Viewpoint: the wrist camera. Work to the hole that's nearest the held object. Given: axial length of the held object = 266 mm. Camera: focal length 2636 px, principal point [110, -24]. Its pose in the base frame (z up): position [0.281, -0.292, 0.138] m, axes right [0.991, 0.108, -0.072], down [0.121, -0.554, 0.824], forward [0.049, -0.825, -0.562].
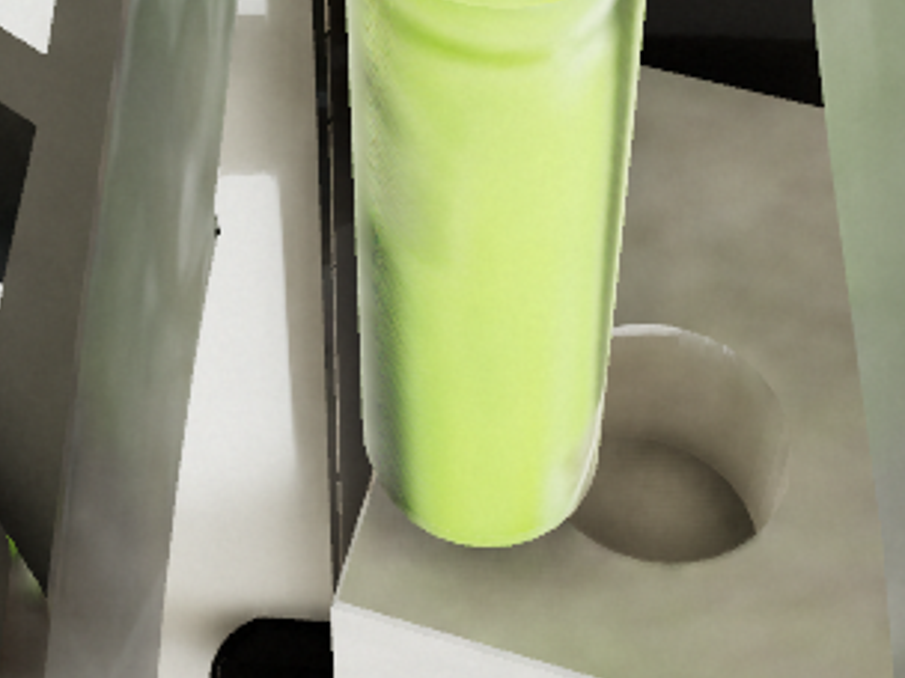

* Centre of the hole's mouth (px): [658, 440]
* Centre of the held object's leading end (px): [483, 450]
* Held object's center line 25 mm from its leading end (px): [489, 287]
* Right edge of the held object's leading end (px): [596, 467]
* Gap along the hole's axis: 3 mm
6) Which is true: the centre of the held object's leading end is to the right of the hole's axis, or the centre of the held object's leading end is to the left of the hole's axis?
Left
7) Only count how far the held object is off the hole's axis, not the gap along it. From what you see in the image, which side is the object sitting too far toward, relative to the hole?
The left
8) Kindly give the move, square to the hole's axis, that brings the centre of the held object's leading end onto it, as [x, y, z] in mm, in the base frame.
[14.2, 2.8, -2.8]
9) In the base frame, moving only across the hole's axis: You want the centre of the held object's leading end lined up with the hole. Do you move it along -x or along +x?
+x
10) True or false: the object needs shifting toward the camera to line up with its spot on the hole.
False
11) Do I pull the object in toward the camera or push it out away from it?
Push it out away from the camera, 5 mm.
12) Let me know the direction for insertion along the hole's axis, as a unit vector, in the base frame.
[0.20, -0.98, 0.00]
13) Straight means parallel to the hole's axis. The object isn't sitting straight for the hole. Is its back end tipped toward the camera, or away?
Away
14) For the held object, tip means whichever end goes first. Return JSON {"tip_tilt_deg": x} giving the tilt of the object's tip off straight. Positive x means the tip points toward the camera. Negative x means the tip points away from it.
{"tip_tilt_deg": 4}
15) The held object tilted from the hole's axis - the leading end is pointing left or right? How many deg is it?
1° right
